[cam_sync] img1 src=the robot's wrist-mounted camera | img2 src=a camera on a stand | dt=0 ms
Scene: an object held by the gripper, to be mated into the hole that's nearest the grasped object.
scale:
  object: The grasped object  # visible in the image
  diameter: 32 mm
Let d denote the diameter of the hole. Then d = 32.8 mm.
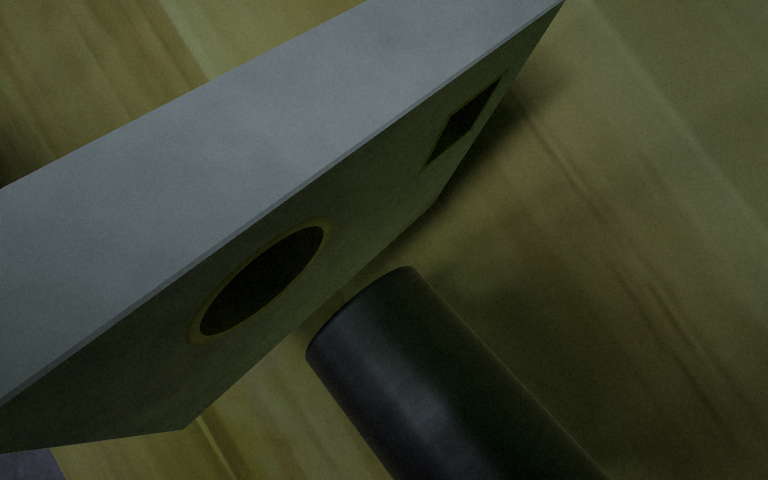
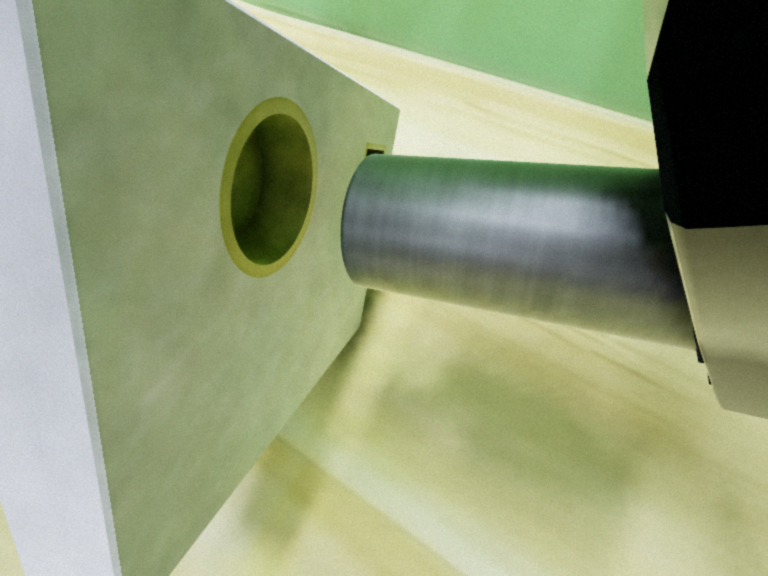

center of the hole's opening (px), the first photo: [267, 280]
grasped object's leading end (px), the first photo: [361, 312]
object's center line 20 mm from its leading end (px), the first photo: [419, 383]
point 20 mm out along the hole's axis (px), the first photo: [330, 348]
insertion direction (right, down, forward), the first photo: [-0.71, -0.69, 0.15]
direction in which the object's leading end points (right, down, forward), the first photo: [-0.64, -0.70, 0.32]
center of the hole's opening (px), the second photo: [278, 194]
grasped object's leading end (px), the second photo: [370, 222]
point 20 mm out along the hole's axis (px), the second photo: [362, 215]
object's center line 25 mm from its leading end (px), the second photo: [472, 235]
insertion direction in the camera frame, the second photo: [-0.95, -0.27, 0.18]
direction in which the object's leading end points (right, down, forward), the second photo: [-0.93, -0.18, 0.33]
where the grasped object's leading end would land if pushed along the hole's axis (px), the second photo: [300, 205]
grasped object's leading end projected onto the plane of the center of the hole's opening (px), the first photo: [305, 255]
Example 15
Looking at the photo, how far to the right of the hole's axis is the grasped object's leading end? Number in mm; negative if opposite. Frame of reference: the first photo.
10
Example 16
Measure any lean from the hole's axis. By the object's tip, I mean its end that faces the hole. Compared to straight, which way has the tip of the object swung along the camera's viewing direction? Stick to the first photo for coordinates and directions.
Away from the camera
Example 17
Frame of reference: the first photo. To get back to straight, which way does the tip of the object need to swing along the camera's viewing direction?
Toward the camera
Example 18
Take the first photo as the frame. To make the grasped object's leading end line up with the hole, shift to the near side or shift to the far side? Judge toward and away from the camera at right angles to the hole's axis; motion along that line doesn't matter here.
near side
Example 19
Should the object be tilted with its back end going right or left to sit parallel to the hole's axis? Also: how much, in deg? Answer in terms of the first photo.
right, 5°
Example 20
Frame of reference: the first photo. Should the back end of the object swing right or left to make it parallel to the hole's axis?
right
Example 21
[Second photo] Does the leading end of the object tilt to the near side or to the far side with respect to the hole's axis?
far side
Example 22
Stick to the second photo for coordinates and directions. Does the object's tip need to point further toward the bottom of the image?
No
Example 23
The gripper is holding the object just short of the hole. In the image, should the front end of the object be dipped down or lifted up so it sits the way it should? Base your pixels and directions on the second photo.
up
